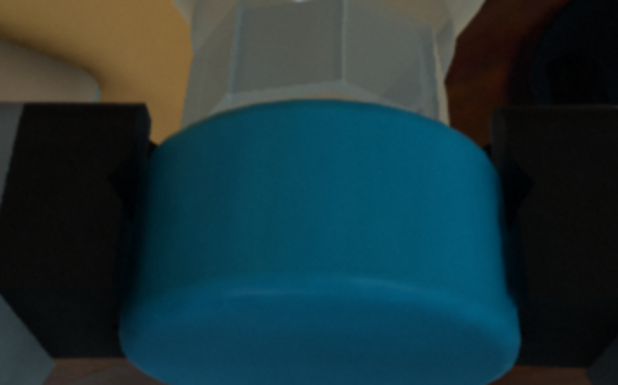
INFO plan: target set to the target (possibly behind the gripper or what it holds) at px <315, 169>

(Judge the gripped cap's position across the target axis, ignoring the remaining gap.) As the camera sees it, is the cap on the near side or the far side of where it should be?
the near side
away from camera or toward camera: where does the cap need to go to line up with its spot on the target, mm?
away from camera, 2.2 mm
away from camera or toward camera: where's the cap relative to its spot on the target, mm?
toward camera, 2.2 mm
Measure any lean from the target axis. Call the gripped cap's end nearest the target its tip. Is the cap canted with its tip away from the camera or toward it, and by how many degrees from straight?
Tip toward the camera, 7°
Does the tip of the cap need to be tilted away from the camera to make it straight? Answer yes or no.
yes
